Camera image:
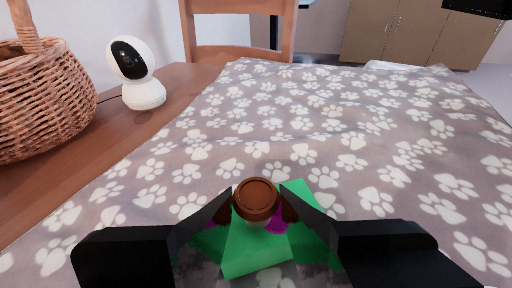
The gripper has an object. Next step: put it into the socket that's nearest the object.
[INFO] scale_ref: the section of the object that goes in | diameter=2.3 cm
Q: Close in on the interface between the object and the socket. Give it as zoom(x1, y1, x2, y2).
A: zoom(210, 140, 340, 270)
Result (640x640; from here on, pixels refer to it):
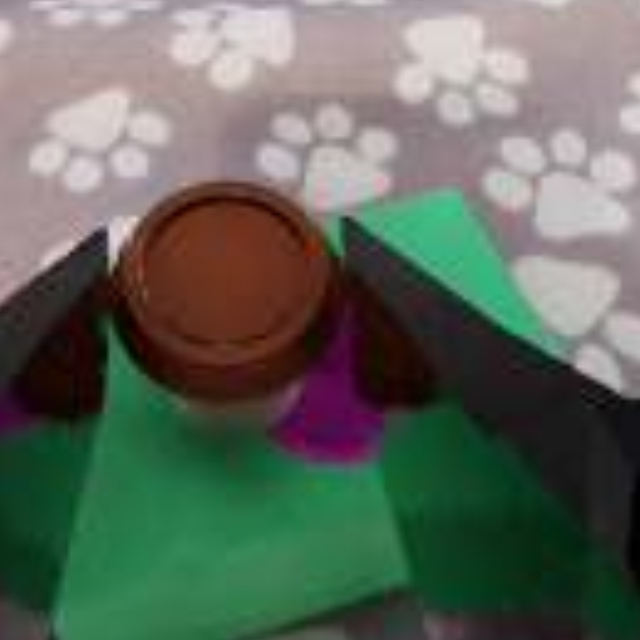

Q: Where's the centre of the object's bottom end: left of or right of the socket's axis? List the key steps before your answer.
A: Leading end at (234, 373), socket at (334, 373)
Gap along the axis ≈ 2.5 mm
Pushed straight in, it lands at (235, 382)
Its miss has a component of 99.2 px left
Scale that way ≈ 6.61 px/mm
Offset = 99.2 / 6.61 = 15.0 mm
Answer: left

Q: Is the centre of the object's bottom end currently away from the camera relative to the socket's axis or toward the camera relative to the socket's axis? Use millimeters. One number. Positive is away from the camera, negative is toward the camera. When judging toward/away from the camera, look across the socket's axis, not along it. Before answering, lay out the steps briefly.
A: Leading end at (234, 373), socket at (334, 373)
Gap along the axis ≈ 2.5 mm
Pushed straight in, it lands at (235, 382)
Its miss has a component of 10.4 px toward the camera
Scale that way ≈ 5.97 px/mm
Offset = 10.4 / 5.97 = 1.7 mm
Answer: -1.7

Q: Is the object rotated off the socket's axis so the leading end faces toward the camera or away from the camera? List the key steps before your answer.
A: If it were straight, the object would be seen about 32° from end-on
It's seen about 24° from end-on
Its top leans 32 - 24 = 8° toward the camera, so its leading end points away from the camera
Answer: away
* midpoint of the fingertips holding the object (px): (226, 262)
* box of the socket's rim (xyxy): [253, 305, 416, 450]
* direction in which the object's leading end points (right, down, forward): [0.05, 0.68, 0.73]
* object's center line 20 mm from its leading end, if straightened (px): (229, 292)
